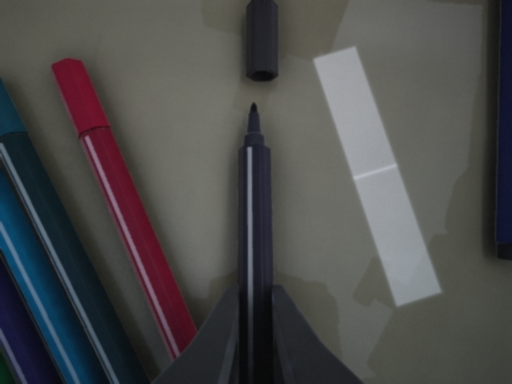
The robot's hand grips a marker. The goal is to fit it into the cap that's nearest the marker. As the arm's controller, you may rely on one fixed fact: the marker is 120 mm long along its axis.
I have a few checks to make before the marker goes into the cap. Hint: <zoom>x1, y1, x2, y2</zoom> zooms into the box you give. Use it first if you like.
<zoom>150, 40, 300, 190</zoom>
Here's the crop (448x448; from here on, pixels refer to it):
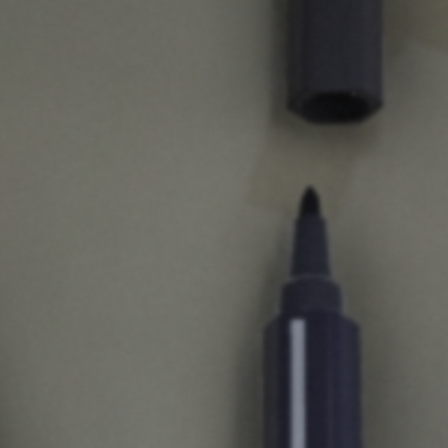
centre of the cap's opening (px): (334, 107)
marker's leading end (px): (309, 186)
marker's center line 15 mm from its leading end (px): (311, 304)
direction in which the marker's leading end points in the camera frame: [-0.01, -0.96, 0.28]
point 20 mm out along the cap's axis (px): (334, 274)
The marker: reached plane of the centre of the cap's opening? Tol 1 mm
no
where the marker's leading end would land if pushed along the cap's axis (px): (310, 107)
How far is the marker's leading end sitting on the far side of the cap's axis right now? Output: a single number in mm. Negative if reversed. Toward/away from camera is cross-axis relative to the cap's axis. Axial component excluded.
-0.2
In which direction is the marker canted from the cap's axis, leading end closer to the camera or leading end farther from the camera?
farther
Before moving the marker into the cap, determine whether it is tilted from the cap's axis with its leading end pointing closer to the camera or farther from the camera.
farther
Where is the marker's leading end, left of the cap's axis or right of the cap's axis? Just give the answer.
left
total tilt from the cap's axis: 10°
